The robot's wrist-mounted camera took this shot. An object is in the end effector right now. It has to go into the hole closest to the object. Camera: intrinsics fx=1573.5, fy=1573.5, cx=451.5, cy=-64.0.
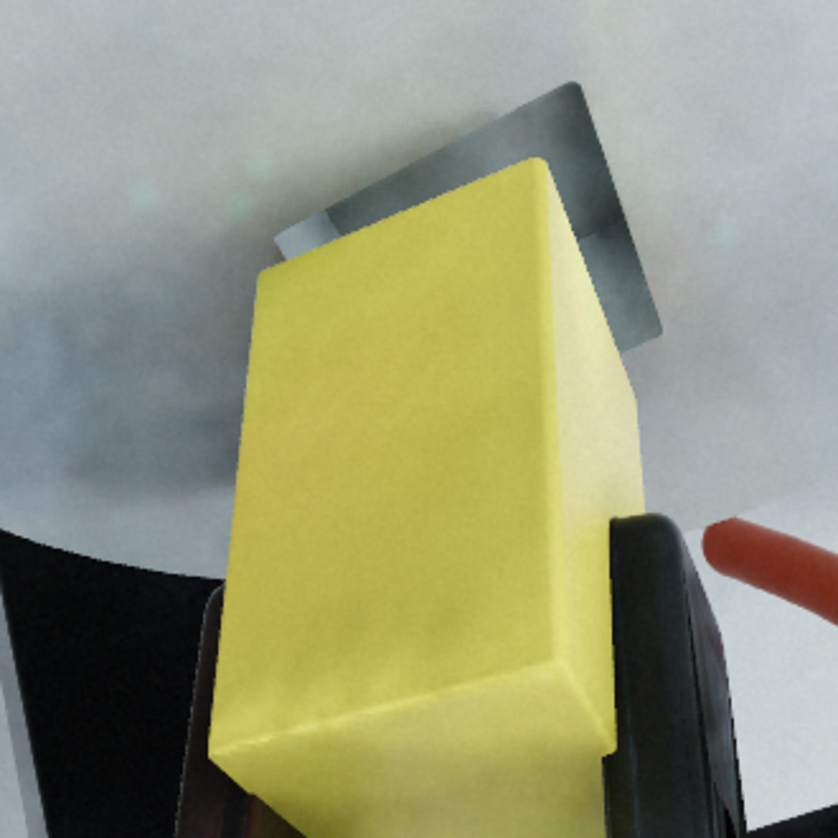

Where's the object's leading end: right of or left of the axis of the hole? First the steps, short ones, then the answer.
Leading end at [456, 337], hole at [480, 288]
Gap along the axis ≈ 4.6 mm
Pushed straight in, it lands at [450, 293]
Its miss has a component of 30.7 px left
Scale that way ≈ 11.06 px/mm
Offset = 30.7 / 11.06 = 2.8 mm
Answer: left
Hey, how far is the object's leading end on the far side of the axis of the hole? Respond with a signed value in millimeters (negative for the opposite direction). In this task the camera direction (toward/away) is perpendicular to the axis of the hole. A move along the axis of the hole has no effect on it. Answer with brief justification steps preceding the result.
Leading end at [456, 337], hole at [480, 288]
Gap along the axis ≈ 4.6 mm
Pushed straight in, it lands at [450, 293]
Its miss has a component of 0.2 px away from the camera
Scale that way ≈ 6.08 px/mm
Offset = 0.2 / 6.08 = 0.0 mm
Answer: 0.0
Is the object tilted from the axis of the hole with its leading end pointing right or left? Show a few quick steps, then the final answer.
Leading end at [456, 337]
30 mm back along its center line: [459, 692]
If it were straight, that would be at [504, 688]
The difference has a component of 45.1 px left
At about 13.36 px/mm, that's 45.1 / 13.36 = 3.4 mm
Its rear end leans asin(3.4 / 30) = 7° that way, so its leading end points right
Answer: right
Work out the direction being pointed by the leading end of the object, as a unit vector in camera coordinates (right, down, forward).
[-0.01, -0.71, 0.71]
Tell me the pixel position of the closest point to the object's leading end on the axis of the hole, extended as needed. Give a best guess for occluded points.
[487, 332]
